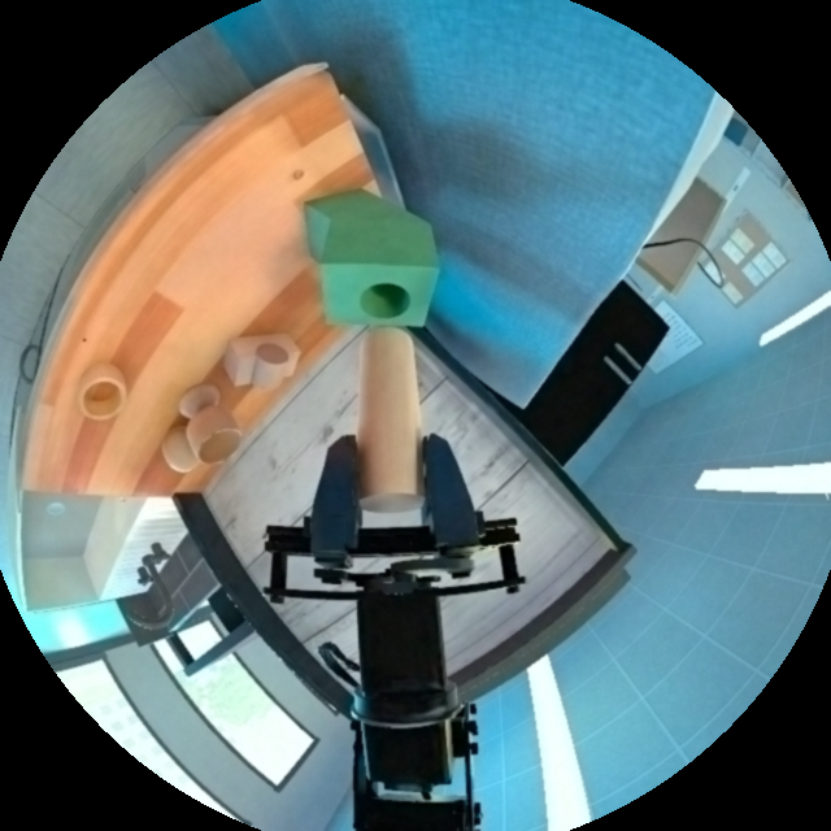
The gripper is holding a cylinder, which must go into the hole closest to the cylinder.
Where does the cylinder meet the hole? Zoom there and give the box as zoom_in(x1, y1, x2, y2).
zoom_in(150, 220, 480, 550)
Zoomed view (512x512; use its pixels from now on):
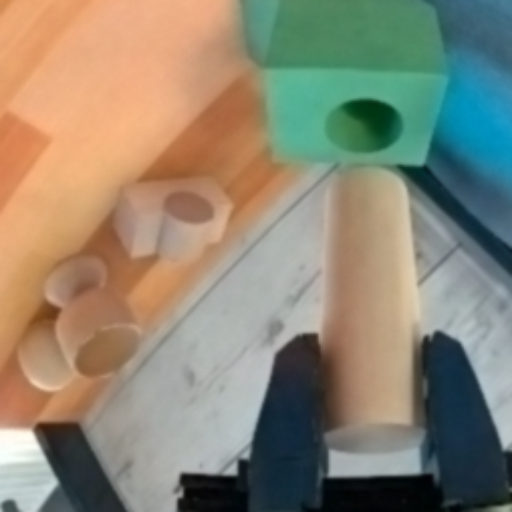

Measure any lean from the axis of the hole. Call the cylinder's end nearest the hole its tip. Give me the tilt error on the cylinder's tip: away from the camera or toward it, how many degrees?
Away from the camera, 9°

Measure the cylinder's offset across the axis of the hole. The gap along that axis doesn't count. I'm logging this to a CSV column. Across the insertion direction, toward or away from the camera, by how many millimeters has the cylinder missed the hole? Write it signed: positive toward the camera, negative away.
-8.2

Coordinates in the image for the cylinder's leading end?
[366, 196]

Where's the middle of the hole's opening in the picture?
[364, 127]

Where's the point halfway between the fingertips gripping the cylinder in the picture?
[372, 351]

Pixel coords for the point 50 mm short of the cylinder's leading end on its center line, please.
[370, 314]

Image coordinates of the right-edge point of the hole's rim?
[403, 127]

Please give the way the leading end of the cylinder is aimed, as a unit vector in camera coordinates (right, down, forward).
[-0.08, -0.84, 0.54]

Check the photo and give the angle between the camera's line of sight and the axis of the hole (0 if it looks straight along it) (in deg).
45°

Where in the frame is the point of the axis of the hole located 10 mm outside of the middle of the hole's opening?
[364, 146]

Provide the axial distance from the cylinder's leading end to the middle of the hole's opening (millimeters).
27.3 mm

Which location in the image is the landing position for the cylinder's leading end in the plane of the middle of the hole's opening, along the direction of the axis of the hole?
[365, 141]

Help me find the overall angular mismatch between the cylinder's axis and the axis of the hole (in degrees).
9°
